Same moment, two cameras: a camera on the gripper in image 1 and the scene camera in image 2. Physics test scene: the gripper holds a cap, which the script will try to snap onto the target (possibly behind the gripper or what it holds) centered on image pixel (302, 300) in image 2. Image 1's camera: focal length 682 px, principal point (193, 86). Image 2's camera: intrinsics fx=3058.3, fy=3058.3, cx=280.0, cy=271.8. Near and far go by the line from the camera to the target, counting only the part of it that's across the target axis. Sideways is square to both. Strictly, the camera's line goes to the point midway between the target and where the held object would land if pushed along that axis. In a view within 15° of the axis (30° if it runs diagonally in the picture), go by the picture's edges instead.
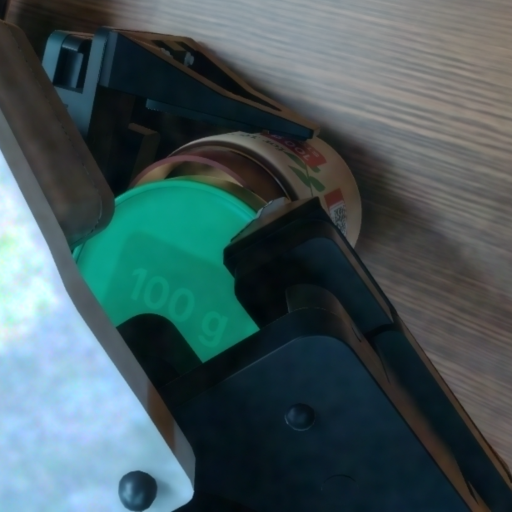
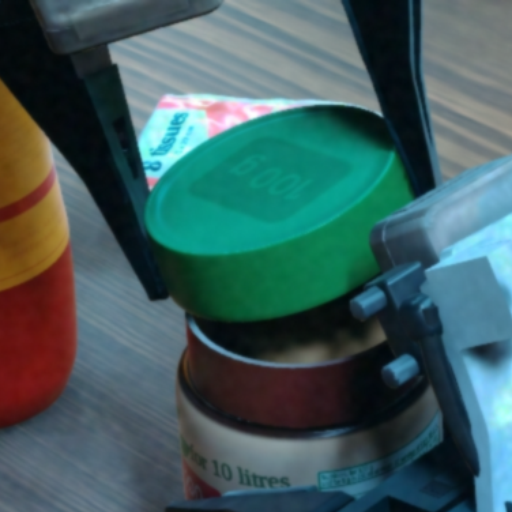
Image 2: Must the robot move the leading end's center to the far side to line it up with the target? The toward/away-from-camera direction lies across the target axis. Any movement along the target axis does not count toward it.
no
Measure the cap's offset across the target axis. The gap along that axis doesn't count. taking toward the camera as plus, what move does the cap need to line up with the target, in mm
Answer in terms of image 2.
+11.5 mm
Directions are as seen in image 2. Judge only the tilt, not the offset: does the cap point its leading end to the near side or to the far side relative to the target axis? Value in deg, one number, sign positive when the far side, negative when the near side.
-1
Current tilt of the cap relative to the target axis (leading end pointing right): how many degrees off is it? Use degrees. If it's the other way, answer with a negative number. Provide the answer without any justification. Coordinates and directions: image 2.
15
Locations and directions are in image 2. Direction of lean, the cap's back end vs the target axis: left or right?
left
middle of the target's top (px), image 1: (190, 249)
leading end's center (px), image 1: (196, 289)
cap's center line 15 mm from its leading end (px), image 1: (181, 300)
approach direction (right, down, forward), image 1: [0.48, -0.03, 0.88]
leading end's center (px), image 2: (293, 242)
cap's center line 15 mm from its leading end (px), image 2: (274, 192)
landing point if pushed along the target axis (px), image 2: (295, 275)
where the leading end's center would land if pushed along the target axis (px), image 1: (211, 280)
